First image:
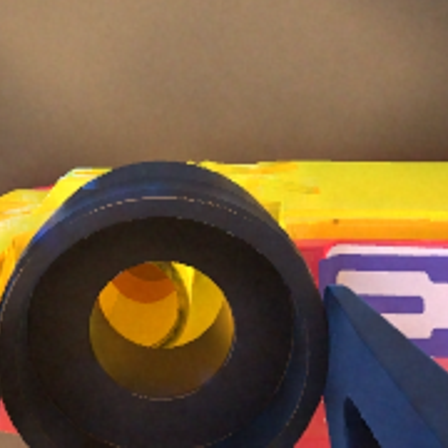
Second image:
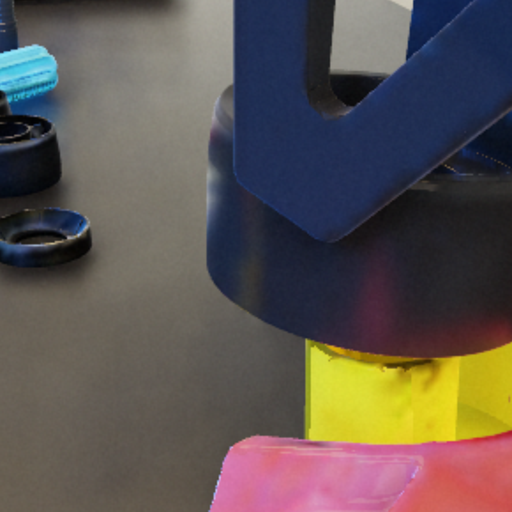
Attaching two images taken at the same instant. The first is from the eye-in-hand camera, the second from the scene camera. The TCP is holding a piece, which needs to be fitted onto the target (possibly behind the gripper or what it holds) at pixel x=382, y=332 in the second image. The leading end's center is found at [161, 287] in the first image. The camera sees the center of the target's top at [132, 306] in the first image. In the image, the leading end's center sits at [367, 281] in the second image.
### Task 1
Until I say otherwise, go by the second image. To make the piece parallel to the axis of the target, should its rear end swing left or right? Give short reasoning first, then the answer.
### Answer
Leading end at [367, 281]
10 mm back along its center line: [379, 212]
If it were straight, that would be at [369, 212]
The difference has a component of 10.6 px right
At about 7.68 px/mm, that's 10.6 / 7.68 = 1.4 mm
Its rear end leans asin(1.4 / 10) = 8° that way, so its leading end points left
Answer: left
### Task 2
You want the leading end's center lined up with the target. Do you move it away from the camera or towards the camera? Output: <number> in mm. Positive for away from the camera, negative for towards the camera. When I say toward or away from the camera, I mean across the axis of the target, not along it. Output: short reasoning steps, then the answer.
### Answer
The second image: leading end at [367, 281], target at [382, 332]
The first image: leading end at [161, 287], target at [132, 306]
Let g be the gap along the axis, d the offset away from the second image's camera, and s the offset to the right in the second image
s ≈ -2.2 mm
In the second image it looks 6.8 mm out along the axis: 0.9 g + 0.44 d = 6.8
In the first image it looks -4.3 mm out along the axis: 0.33 g - 0.63 d + 0.71 s = -4.3
Solving: g = 4.3 mm, d = 6.6 mm
Answer: -6.6
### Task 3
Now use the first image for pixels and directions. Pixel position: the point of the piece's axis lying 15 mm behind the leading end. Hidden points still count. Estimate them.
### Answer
[161, 329]
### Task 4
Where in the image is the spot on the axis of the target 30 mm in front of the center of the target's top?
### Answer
[109, 379]
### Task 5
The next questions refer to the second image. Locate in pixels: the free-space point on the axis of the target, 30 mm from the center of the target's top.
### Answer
[389, 112]
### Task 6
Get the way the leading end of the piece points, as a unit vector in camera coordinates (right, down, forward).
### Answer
[-0.09, 0.91, 0.40]
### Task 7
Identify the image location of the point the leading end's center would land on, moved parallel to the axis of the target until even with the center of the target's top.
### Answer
[366, 310]
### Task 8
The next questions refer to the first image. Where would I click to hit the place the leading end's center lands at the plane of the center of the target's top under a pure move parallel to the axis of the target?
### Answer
[162, 280]
